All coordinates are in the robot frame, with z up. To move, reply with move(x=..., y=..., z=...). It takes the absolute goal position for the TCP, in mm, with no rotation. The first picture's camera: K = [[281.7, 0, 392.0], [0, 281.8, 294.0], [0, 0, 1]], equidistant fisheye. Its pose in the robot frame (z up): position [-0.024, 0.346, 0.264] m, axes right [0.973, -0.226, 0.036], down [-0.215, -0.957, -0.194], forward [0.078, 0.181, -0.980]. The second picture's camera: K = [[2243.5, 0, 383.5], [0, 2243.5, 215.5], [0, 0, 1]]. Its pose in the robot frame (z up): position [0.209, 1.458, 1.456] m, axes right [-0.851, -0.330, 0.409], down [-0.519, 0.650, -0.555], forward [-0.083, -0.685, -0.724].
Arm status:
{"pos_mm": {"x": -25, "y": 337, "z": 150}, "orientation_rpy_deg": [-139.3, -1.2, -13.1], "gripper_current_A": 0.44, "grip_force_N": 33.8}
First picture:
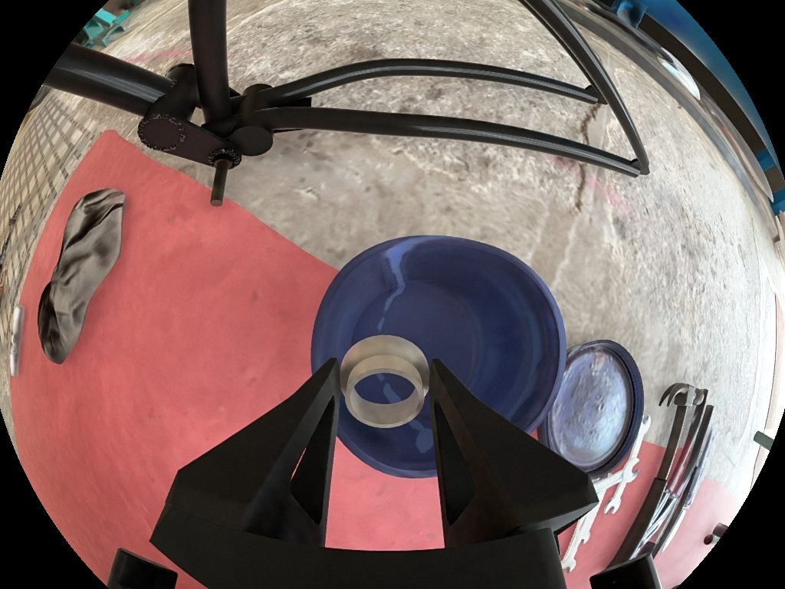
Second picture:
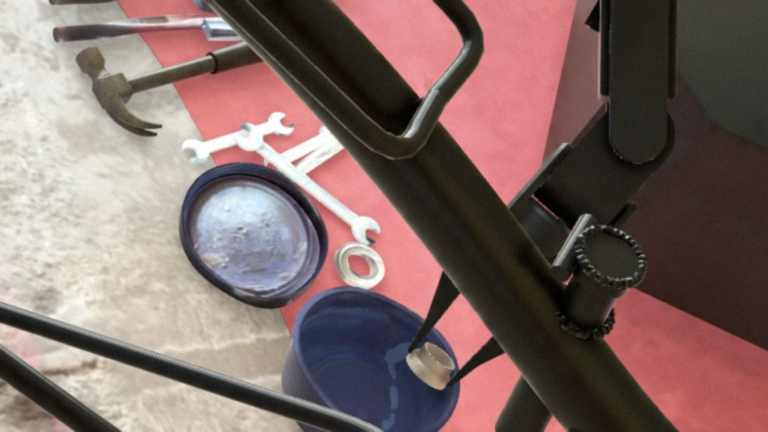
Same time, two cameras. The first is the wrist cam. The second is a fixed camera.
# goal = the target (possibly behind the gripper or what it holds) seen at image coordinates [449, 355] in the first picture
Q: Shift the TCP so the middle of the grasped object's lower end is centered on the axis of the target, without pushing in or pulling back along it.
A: move(x=9, y=336, z=150)

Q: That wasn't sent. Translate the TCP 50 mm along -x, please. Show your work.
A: Now at {"x": -25, "y": 337, "z": 150}
Move by {"x": -50, "y": 0, "z": 0}
x: -25 - 50 = -75
y: 337 + 0 = 337
z: 150 + 0 = 150
Answer: move(x=-75, y=337, z=150)
